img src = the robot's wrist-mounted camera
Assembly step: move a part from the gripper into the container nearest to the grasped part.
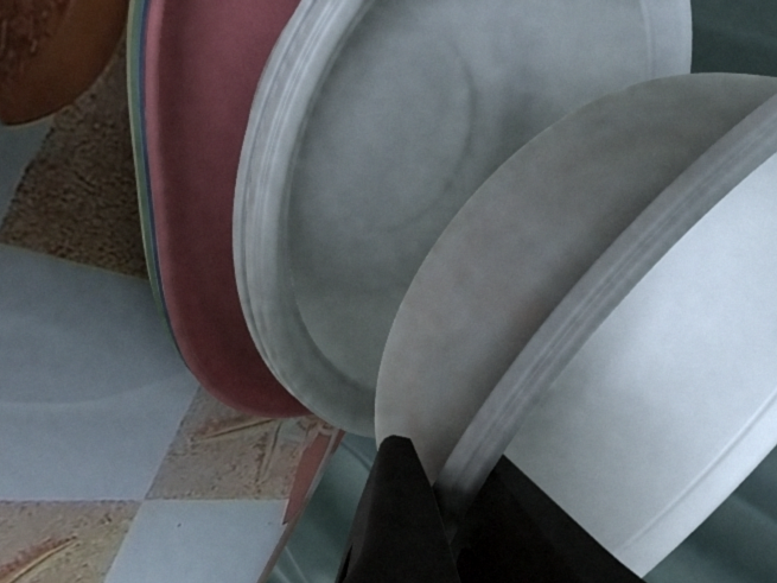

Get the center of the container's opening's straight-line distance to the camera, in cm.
18.3 cm
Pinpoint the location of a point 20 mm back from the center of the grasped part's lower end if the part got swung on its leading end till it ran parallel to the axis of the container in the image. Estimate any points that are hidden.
(616, 329)
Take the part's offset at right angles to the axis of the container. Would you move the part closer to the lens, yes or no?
No
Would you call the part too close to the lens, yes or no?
Yes
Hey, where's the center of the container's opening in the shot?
(514, 193)
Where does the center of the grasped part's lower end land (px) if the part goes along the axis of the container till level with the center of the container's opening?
(457, 236)
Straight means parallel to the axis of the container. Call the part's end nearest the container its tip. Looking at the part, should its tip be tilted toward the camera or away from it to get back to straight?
away
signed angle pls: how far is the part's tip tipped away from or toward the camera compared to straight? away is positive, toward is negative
-3°
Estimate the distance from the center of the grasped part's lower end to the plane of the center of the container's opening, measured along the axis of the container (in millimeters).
25.1
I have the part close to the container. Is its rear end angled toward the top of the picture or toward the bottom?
Bottom
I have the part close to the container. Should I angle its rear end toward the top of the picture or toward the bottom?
Top
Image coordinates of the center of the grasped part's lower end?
(539, 284)
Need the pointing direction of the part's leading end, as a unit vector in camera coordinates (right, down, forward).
[-0.61, -0.59, 0.52]
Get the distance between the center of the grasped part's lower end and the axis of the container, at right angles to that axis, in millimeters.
18.6
